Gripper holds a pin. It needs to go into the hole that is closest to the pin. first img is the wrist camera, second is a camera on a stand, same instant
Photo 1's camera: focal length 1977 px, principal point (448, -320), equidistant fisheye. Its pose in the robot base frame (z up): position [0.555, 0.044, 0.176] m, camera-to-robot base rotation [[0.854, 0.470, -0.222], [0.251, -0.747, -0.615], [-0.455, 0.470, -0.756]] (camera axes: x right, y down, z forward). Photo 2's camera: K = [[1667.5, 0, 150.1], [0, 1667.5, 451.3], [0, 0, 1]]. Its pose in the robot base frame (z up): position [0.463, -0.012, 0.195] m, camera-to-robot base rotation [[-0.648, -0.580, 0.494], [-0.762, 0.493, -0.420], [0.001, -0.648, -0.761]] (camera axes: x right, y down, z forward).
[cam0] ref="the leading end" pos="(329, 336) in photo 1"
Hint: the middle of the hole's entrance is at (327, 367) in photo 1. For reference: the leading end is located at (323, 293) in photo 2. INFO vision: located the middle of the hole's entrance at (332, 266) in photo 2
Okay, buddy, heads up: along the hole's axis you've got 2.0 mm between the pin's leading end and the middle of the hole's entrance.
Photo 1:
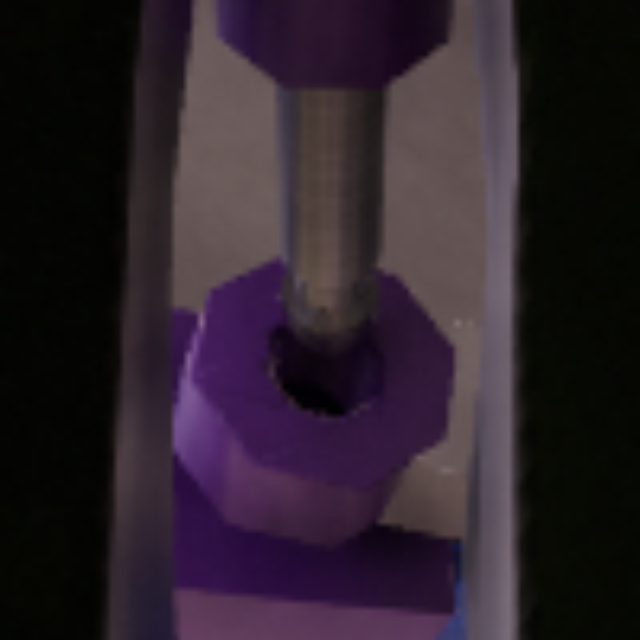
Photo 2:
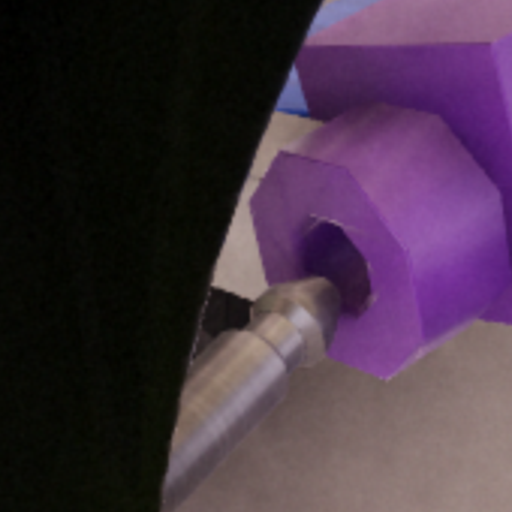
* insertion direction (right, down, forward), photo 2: [0.76, -0.50, 0.41]
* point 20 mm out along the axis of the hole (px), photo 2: (168, 371)
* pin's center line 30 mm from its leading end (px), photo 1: (332, 89)
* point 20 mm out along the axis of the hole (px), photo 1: (384, 235)
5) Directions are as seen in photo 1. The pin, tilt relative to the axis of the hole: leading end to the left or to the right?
right
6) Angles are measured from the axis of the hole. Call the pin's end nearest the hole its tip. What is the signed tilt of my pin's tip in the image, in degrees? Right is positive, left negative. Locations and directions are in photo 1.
13°
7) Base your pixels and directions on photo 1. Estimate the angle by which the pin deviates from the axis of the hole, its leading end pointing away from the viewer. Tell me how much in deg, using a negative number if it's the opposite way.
-1
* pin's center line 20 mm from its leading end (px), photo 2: (197, 421)
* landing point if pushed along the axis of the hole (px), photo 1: (324, 348)
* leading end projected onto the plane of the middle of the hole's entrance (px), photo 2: (339, 283)
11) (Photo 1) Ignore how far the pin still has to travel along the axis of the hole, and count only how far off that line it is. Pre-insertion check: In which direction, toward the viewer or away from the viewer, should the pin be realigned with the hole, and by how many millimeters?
Toward the viewer, 2 mm
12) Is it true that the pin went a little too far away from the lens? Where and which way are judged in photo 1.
Yes
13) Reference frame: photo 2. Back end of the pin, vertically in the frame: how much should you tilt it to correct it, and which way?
10°, up
